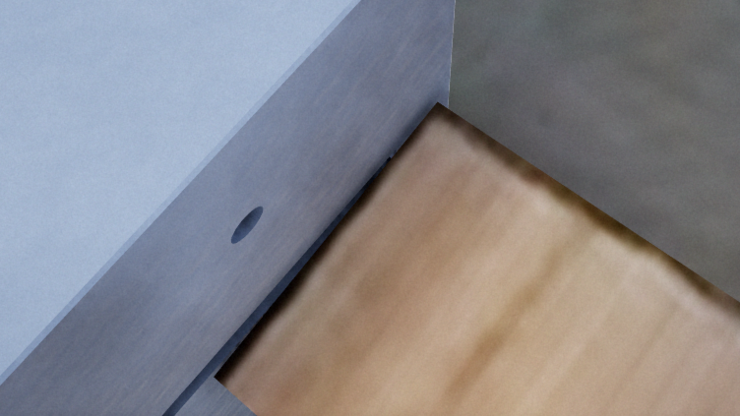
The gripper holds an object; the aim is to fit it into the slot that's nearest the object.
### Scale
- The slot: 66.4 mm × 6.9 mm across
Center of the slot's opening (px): (275, 292)
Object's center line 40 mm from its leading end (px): (500, 371)
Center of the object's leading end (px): (330, 238)
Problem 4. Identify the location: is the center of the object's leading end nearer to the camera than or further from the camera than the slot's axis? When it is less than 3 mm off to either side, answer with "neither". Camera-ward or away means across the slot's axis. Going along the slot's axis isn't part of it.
neither
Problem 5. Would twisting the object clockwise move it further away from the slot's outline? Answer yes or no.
No
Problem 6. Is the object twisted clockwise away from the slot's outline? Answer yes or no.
No
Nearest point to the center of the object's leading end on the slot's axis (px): (281, 297)
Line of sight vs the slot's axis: 76.6°
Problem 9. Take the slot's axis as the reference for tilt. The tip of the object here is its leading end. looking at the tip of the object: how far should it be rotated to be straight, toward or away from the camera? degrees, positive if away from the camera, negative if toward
-14.4°
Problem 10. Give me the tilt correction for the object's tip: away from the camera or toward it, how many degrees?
Toward the camera, 14.4°
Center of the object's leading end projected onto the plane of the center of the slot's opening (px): (324, 234)
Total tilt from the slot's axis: 14.4°
